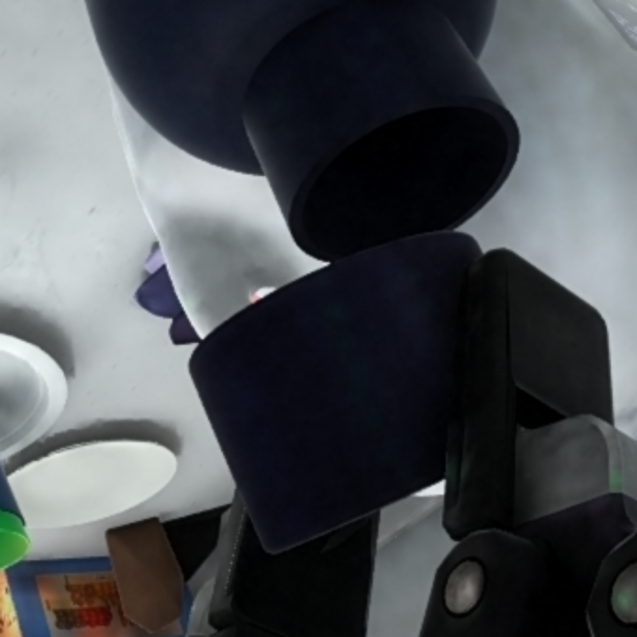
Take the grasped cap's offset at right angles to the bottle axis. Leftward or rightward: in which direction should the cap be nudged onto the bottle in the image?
Rightward
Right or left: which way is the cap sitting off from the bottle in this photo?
left
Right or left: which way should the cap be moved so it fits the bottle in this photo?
right
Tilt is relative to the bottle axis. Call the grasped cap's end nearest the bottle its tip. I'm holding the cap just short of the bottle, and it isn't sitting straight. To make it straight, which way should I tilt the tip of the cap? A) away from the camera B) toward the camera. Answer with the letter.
A
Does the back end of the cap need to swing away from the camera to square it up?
No
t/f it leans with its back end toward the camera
false
